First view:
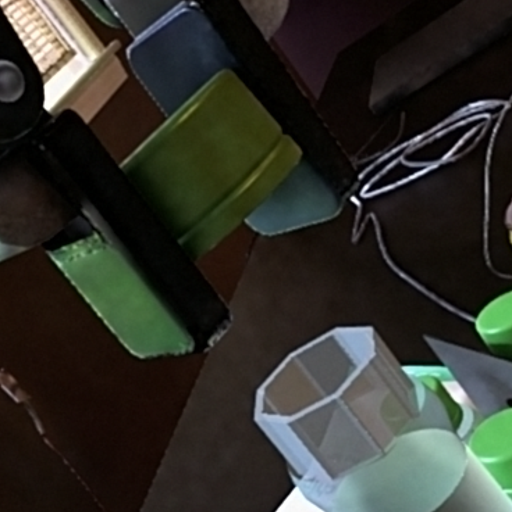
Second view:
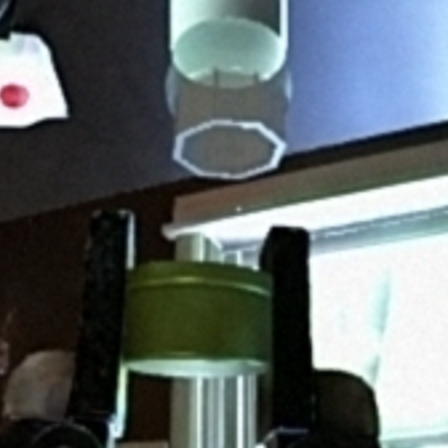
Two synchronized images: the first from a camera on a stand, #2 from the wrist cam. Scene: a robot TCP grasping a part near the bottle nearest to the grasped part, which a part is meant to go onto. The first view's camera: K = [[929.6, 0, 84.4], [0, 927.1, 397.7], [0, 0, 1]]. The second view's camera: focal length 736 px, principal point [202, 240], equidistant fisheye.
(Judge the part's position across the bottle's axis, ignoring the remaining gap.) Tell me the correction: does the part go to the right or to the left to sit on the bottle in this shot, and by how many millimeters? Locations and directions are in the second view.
To the right, 5.3 millimeters
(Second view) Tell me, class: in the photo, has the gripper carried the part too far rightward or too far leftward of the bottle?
It has carried it too far leftward.
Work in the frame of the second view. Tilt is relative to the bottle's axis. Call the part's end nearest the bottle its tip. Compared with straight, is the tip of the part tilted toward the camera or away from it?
The tip is tilted 8° toward the camera.
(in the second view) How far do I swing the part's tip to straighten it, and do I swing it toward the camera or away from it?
8°, away from the camera
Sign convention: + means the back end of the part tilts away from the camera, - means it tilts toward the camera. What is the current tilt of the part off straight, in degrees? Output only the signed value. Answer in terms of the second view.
+8
